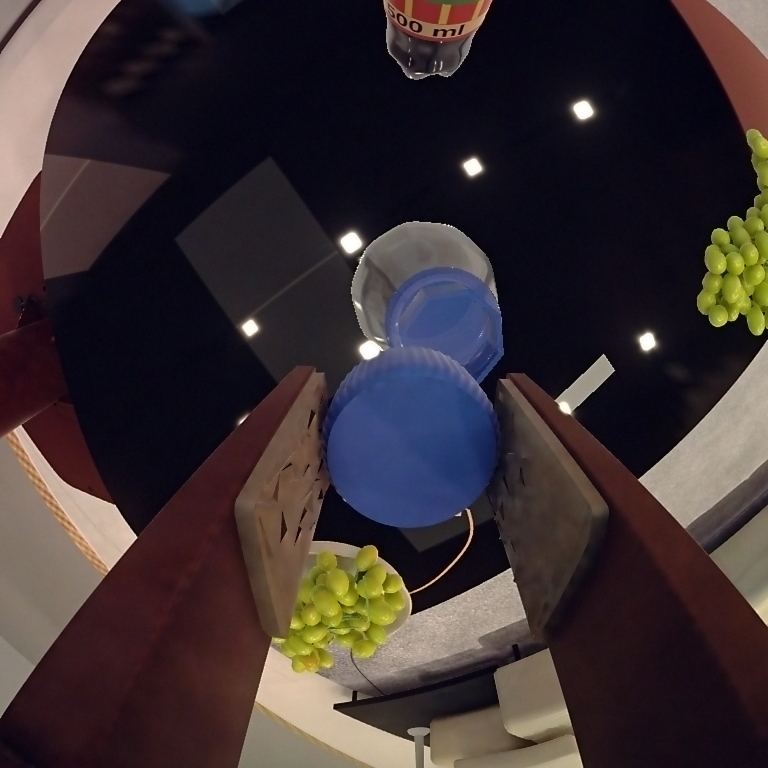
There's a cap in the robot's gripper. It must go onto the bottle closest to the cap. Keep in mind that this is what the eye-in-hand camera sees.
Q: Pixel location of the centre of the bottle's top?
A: x=453, y=341
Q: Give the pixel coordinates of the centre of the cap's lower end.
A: x=408, y=422
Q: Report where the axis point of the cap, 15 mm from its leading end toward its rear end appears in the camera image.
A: x=412, y=456
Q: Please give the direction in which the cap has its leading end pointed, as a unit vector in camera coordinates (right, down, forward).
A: [0.02, -0.27, 0.96]
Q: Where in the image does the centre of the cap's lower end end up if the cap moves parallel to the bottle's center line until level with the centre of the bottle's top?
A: x=405, y=389
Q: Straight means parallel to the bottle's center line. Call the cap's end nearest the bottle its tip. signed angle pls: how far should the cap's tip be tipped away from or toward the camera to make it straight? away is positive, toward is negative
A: -5.4°
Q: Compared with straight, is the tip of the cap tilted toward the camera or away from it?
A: The tip is tilted 5.4° away from the camera.
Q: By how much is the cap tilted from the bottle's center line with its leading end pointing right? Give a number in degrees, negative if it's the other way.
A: -1.9
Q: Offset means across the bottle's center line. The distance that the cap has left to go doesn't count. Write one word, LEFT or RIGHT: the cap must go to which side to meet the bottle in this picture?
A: RIGHT
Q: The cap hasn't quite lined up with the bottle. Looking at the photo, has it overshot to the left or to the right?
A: It has overshot to the left.
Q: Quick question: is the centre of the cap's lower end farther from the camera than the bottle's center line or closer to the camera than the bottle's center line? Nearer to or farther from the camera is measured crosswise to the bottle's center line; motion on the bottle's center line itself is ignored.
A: farther
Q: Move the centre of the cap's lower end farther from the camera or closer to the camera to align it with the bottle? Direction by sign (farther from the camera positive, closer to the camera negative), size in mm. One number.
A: -8
